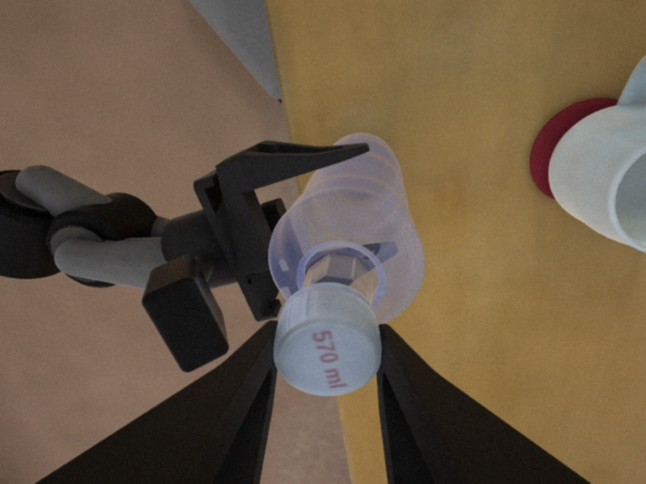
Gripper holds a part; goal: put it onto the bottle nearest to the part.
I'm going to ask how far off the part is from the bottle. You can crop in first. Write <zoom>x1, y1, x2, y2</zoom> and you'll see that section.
<zoom>260, 240, 400, 380</zoom>
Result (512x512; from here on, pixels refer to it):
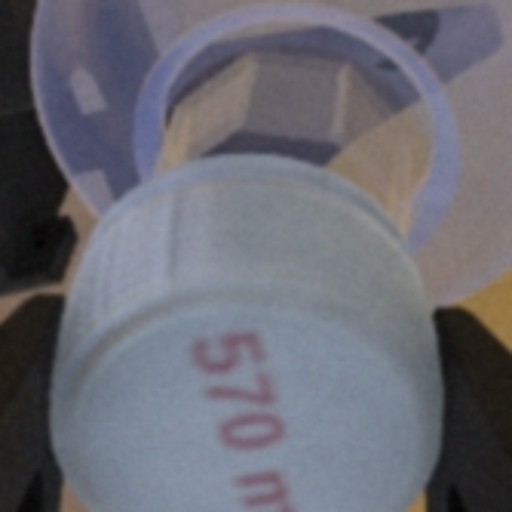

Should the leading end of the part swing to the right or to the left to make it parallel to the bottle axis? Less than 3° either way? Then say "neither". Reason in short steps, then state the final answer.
Leading end at x=247, y=293
10 mm back along its center line: x=246, y=368
If it were straight, that would be at x=233, y=362
The difference has a component of 14.0 px to the right
At about 11.5 px/mm, that's 14.0 / 11.5 = 1.2 mm
Its tail end leans asin(1.2 / 10) = 7° that way, so its leading end points to the left
=> Right

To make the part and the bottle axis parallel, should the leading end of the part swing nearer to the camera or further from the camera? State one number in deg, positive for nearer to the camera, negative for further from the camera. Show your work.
Leading end at x=247, y=293
10 mm back along its center line: x=246, y=368
If it were straight, that would be at x=233, y=362
The difference has a component of 4.1 px further from the camera
At about 9.19 px/mm, that's 4.1 / 9.19 = 0.4 mm
Its tail end leans asin(0.4 / 10) = 2° that way, so its leading end points nearer to the camera
=> -2
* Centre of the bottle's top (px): x=276, y=236
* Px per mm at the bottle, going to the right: 10.0
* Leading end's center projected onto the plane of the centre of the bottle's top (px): x=259, y=236
